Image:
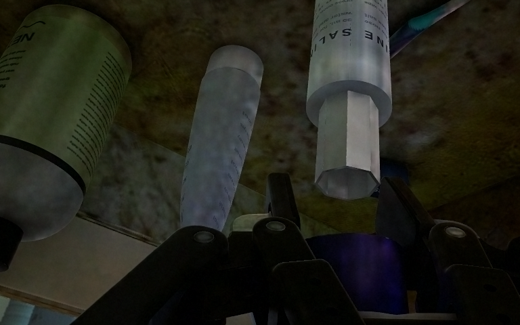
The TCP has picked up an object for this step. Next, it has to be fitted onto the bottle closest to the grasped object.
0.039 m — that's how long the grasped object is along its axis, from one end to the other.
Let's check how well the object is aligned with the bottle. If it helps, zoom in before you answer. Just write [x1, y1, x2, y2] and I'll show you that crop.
[210, 35, 500, 325]
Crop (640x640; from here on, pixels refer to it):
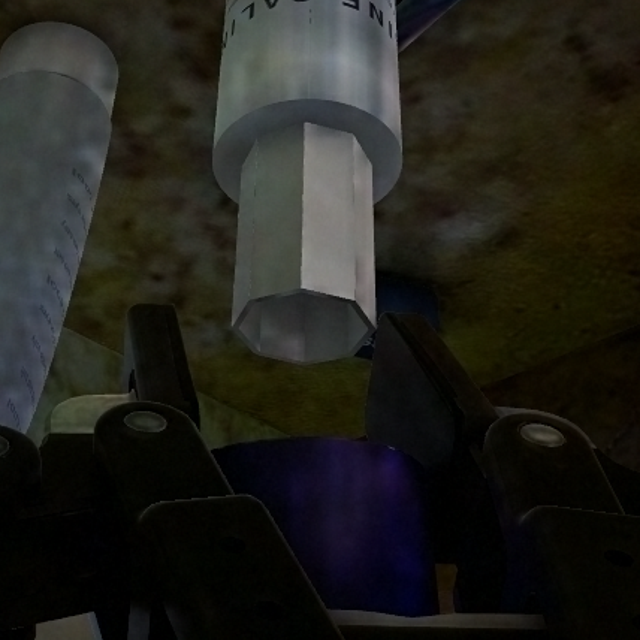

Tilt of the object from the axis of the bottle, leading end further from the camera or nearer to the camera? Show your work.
If it were straight, the object would be seen about 65° from end-on
It's seen about 72° from end-on
Its rear end leans 72 - 65 = 7° further from the camera, so its leading end points nearer to the camera
So: nearer

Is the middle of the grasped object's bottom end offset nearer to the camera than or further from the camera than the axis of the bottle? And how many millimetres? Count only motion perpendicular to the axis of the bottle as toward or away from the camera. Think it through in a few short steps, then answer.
Leading end at [295, 478], bottle at [303, 328]
Gap along the axis ≈ 32.9 mm
Pushed straight on, it lands at [299, 286]
Its miss has a component of 41.8 px nearer to the camera
Scale that way ≈ 3.42 px/mm
Offset = 41.8 / 3.42 = 12.2 mm
So: nearer, 12.2 mm

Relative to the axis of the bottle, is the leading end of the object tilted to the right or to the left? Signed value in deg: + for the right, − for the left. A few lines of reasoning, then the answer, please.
Leading end at [295, 478]
10 mm back along its center line: [300, 549]
If it were straight, that would be at [294, 546]
The difference has a component of 6.1 px to the right
At about 7.47 px/mm, that's 6.1 / 7.47 = 0.8 mm
Its rear end leans asin(0.8 / 10) = 5° that way, so its leading end points to the left
So: -5

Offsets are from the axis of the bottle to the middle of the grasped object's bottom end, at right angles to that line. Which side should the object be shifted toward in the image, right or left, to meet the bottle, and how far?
Right, 0.7 mm
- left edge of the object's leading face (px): [170, 481]
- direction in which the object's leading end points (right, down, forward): [0.02, -0.88, 0.47]
